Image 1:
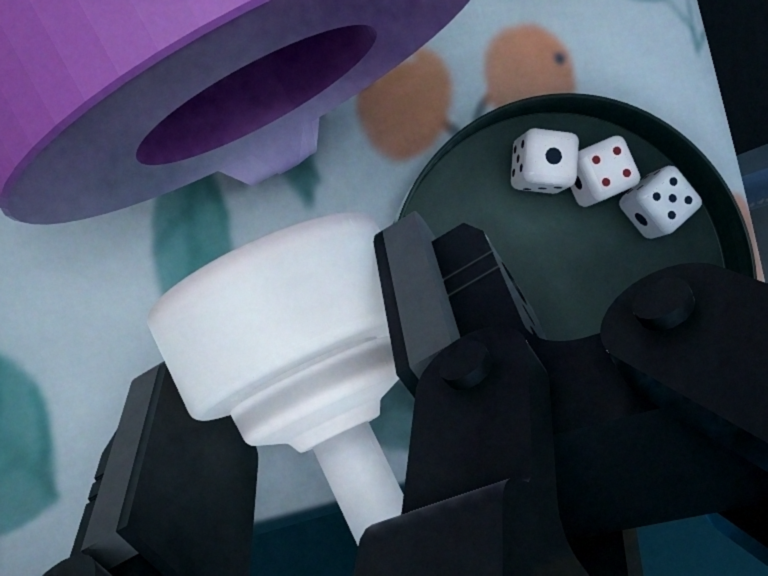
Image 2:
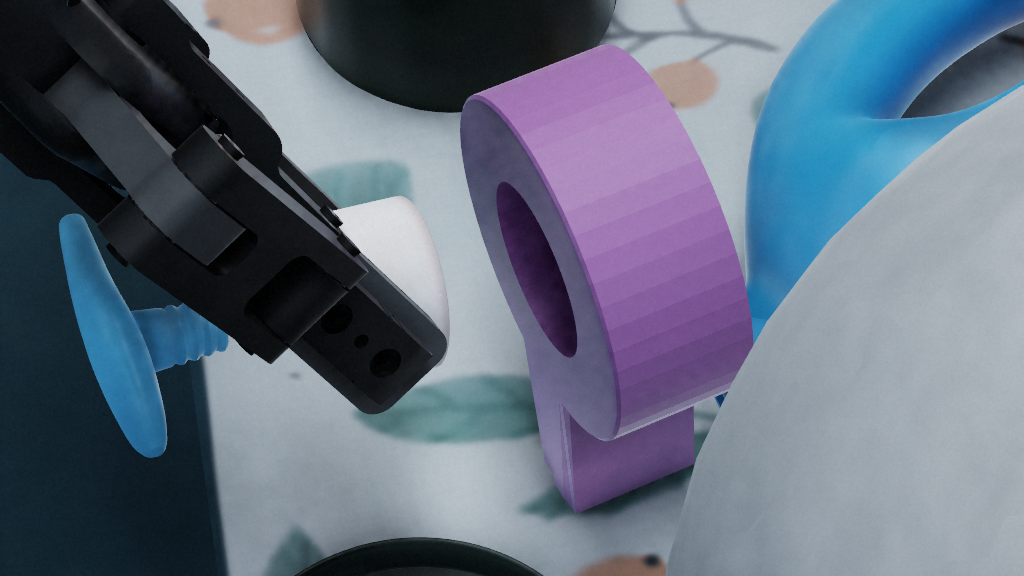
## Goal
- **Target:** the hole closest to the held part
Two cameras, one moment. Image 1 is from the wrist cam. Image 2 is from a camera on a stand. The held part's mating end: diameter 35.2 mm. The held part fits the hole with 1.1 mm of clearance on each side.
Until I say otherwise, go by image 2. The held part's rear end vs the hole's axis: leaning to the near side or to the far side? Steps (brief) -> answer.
If it were straight, the held part would be seen about 79° from end-on
It's seen about 72° from end-on
Its rear end leans 79 - 72 = 7° to the near side, so its leading end points to the far side
Final answer: Near side

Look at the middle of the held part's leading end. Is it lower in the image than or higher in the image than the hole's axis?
Higher

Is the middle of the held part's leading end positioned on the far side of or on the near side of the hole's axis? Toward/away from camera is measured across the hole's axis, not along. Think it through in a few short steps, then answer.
Image 2: leading end at (418, 281), hole at (536, 269)
Image 1: leading end at (262, 271), hole at (258, 98)
Let g be the gap along the axis, d the offset away from image 2's camera, and s the offset downward in image 2
s ≈ -6.6 mm
In image 2 it looks 22.7 mm out along the axis: 0.97 g + 0.23 d = 22.7
In image 1 it looks -11.4 mm across the axis (right is positive): -0.65 d + 0.76 s = -11.4
Solving: g = 21.1 mm, d = 9.8 mm
Final answer: Far side

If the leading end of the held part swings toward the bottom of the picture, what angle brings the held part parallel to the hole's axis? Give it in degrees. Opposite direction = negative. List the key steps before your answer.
Leading end at (418, 281)
50 mm back along its center line: (179, 335)
If it were straight, that would be at (186, 374)
The difference has a component of 38.2 px toward the top of the picture
At about 5.1 px/mm, that's 38.2 / 5.1 = 7.5 mm
Its rear end leans asin(7.5 / 50) = 9° that way, so its leading end points toward the bottom of the picture
Final answer: -9

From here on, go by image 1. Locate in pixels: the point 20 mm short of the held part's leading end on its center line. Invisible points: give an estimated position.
(323, 397)

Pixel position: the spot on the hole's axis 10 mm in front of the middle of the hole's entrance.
(293, 162)

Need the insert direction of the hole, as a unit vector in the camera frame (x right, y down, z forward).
[-0.48, -0.88, -0.02]

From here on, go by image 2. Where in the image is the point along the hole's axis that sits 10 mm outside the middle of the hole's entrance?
(490, 288)

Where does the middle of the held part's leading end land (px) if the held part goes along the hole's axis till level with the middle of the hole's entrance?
(513, 243)

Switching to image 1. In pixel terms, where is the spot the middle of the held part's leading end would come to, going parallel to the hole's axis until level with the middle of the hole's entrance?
(191, 141)

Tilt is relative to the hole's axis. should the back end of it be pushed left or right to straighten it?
right

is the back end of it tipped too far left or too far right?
left
